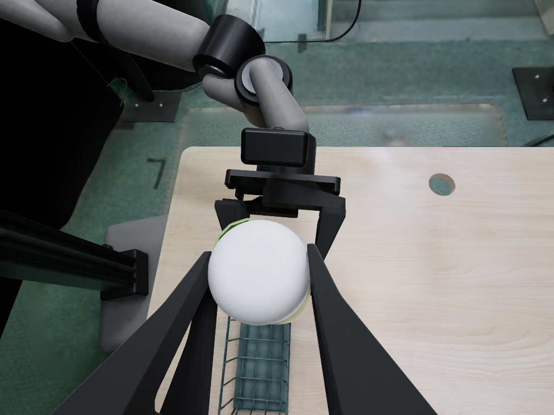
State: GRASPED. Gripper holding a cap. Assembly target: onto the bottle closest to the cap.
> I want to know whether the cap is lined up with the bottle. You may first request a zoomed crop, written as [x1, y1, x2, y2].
[180, 160, 390, 370]
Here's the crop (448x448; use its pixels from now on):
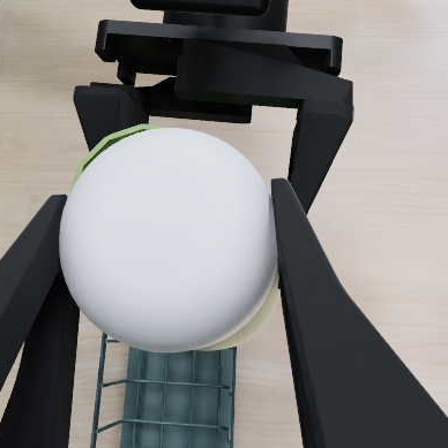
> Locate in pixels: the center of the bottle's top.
(143, 196)
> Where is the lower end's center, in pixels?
(182, 247)
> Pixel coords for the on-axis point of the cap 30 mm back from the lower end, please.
(160, 225)
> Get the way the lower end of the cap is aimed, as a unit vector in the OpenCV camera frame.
[0.09, 0.35, 0.93]
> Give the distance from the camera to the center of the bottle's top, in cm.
15.1 cm
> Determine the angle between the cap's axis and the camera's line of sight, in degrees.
10.5°
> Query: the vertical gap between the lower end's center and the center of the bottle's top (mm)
5.1 mm
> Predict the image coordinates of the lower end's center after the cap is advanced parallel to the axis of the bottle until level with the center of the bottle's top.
(185, 250)
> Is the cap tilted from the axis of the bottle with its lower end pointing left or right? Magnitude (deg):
Right, 0.1°
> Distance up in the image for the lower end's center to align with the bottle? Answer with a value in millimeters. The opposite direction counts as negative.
12.9
